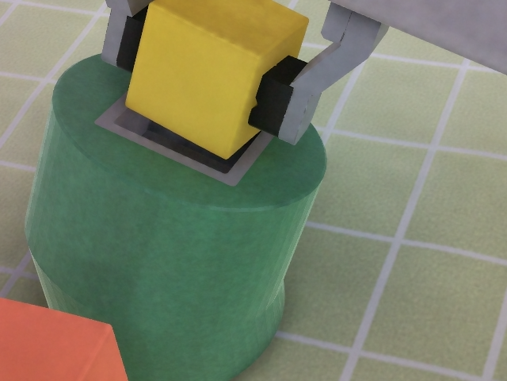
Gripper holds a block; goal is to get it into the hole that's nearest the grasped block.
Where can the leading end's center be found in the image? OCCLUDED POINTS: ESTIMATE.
(203, 111)
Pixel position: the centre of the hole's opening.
(193, 122)
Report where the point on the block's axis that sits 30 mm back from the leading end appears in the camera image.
(231, 21)
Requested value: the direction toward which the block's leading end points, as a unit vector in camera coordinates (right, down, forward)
[-0.28, 0.79, 0.55]
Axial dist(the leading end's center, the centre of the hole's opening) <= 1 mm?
yes
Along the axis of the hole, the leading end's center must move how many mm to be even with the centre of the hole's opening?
0.7 mm
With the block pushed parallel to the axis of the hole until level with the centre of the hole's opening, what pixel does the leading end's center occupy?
(202, 113)
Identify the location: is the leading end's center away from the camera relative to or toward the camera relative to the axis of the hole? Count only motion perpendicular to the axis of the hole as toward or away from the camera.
away
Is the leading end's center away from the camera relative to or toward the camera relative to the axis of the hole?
away
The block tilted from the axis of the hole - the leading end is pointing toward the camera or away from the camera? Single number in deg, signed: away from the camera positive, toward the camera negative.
0
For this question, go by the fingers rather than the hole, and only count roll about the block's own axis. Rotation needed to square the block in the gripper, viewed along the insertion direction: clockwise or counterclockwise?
Counterclockwise
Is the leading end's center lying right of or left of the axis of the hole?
right
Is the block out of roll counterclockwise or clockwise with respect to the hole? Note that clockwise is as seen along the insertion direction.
clockwise
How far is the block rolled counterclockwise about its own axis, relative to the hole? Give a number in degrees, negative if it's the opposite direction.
-6
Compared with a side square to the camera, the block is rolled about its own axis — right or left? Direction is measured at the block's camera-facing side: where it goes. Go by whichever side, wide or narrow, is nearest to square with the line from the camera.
left
